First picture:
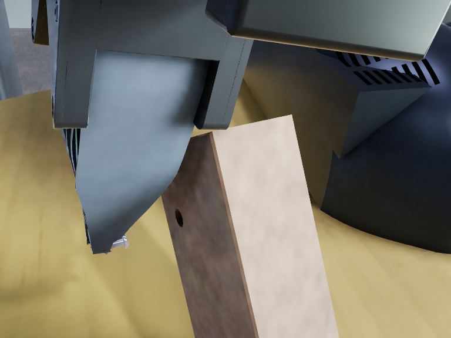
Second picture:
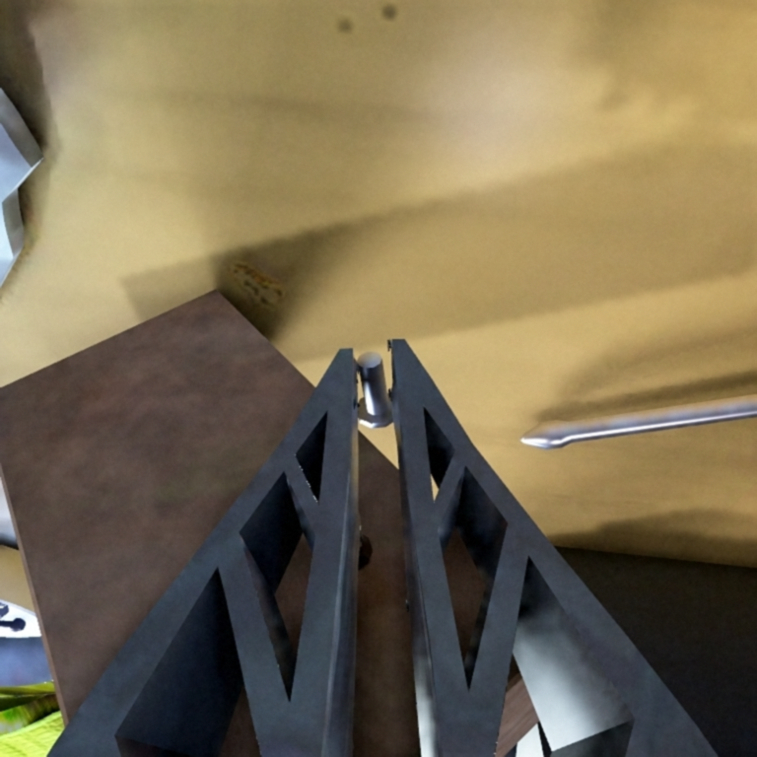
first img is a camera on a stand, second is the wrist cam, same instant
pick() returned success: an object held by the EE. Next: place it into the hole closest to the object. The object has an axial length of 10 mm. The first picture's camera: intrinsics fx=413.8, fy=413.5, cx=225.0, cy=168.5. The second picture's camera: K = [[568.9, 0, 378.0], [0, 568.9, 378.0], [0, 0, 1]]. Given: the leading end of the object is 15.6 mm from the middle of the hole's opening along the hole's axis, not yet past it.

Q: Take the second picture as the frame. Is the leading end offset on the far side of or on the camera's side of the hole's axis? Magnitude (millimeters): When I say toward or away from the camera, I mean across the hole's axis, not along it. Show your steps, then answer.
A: The second picture: leading end at (379, 417), hole at (348, 551)
The first picture: leading end at (127, 239), hole at (179, 217)
Let g be the gap along the axis, d the offset away from the second picture's camera, and s the offset to the right in the second picture
s ≈ 7.6 mm
In the second picture it looks 13.7 mm out along the axis: 0.53 g + 0.85 d - 0.08 s = 13.7
In the first picture it looks 18.1 mm out along the axis: 0.94 g + 0.18 d + 0.28 s = 18.1
Solving: g = 15.6 mm, d = 7.1 mm
Final answer: 7.1 mm to the far side
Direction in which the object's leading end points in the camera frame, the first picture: [0.86, -0.21, 0.46]
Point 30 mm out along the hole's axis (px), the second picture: (297, 384)
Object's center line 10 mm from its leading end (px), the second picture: (369, 355)
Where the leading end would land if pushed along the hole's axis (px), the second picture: (393, 493)
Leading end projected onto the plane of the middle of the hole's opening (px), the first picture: (171, 225)
